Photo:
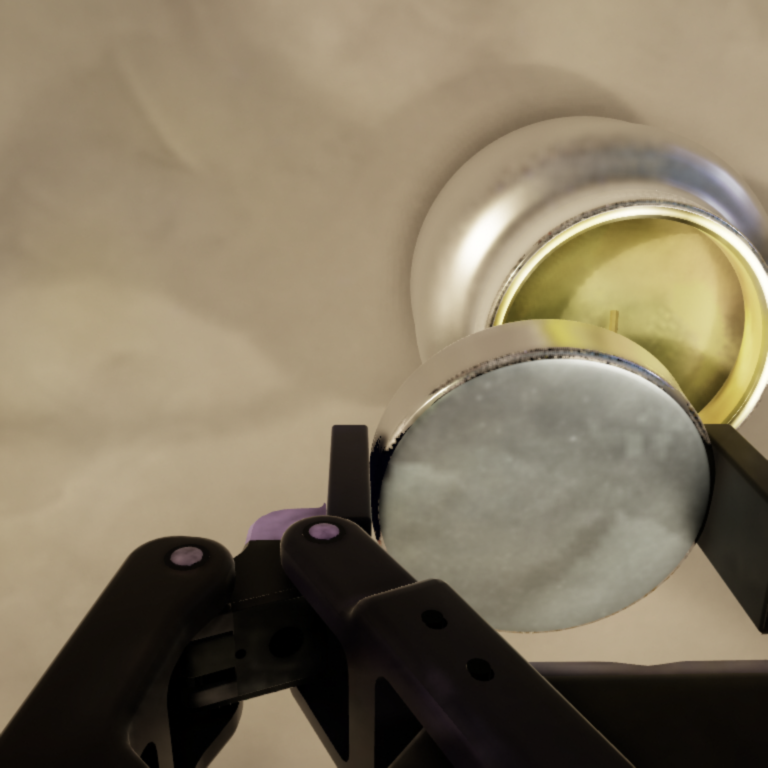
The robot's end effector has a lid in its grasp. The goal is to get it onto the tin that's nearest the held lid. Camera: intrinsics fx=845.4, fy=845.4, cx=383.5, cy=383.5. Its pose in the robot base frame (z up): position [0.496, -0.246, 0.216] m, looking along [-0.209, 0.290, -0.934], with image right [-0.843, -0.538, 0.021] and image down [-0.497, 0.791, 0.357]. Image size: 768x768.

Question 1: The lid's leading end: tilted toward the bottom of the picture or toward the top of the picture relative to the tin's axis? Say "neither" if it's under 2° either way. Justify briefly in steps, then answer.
Leading end at [530, 466]
10 mm back along its center line: [540, 496]
If it were straight, that would be at [540, 491]
The difference has a component of 5.4 px toward the bottom of the picture
At about 4.79 px/mm, that's 5.4 / 4.79 = 1.1 mm
Its tail end leans asin(1.1 / 10) = 6° that way, so its leading end points toward the top of the picture
Final answer: Up
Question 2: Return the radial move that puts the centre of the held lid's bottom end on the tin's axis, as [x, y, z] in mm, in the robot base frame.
[-5.0, -28.9, 0.0]
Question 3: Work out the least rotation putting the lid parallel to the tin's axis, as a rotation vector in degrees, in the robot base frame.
[5, 3, 0]
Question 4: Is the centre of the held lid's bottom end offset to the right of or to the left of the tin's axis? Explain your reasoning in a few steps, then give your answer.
Leading end at [530, 466], tin at [632, 351]
Gap along the axis ≈ 6.2 mm
Pushed straight on, it lands at [525, 453]
Its miss has a component of 98.6 px to the left
Scale that way ≈ 4.99 px/mm
Offset = 98.6 / 4.99 = 19.8 mm
Final answer: Left
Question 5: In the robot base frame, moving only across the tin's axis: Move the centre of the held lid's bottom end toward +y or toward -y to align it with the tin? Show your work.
Move to the right ≈ 19.7 mm, along [-0.84, -0.54, 0.00]
Move toward the bottom of the picture ≈ -21.7 mm, along [-0.54, 0.84, 0.00]
y: 19.7 × -0.54 + -21.7 × 0.84 = -28.9 mm
Final answer: -y
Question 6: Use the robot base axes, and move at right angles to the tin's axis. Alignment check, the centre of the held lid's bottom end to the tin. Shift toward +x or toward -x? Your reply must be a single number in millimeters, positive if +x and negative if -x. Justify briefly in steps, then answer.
Move to the right ≈ 19.7 mm, along [-0.84, -0.54, 0.00]
Move toward the bottom of the picture ≈ -21.7 mm, along [-0.54, 0.84, 0.00]
x: 19.7 × -0.84 + -21.7 × -0.54 = -4.8 mm
Final answer: -4.8
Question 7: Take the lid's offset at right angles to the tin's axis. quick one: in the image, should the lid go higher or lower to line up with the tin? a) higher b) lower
a
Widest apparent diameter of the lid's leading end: 327 px
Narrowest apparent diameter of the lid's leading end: 269 px
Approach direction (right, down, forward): [-0.02, -0.36, 0.93]
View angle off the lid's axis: 35°
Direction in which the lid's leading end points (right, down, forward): [-0.02, -0.46, 0.89]
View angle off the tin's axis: 26°
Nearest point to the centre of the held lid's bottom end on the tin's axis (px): [642, 362]
